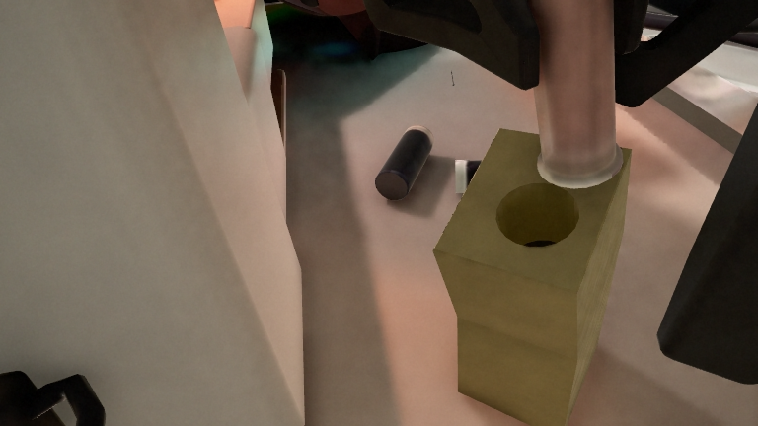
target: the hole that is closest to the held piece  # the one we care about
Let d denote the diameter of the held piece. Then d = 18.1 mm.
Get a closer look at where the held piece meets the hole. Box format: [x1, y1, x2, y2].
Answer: [380, 0, 750, 370]
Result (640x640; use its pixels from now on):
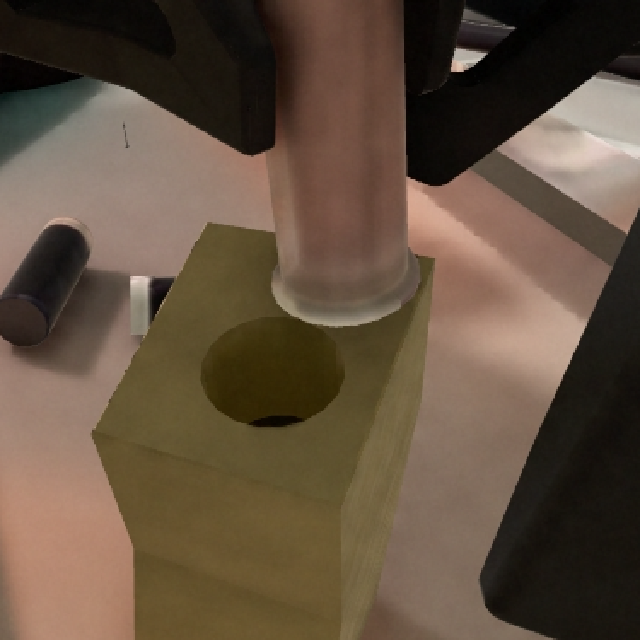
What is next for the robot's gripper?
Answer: Tilt the held piece's back end 2° right and 9° to the near side, pivoting on its leading end. Shift the held piece 10.3 mm left and 1.8 mm to the near side. Then guide it straight in.
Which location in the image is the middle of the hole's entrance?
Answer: [270, 369]
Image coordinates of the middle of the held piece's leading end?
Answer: [344, 284]
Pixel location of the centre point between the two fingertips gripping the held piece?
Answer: [354, 79]
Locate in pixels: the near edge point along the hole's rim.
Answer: [272, 427]
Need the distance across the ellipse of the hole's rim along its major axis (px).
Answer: 144 px
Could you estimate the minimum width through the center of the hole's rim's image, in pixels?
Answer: 109 px
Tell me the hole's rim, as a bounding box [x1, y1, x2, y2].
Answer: [200, 317, 344, 427]
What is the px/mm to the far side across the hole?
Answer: 5.4
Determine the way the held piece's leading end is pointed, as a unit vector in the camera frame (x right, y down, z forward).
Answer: [0.29, 0.72, 0.63]
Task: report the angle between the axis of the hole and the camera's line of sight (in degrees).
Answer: 38°
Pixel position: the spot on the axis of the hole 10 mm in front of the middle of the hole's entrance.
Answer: [266, 326]
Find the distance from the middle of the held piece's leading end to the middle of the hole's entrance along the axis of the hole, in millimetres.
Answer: 15.5 mm
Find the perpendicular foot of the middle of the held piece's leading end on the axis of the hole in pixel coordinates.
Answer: [263, 300]
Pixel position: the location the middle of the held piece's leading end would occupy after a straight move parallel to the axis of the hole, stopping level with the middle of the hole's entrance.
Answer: [344, 356]
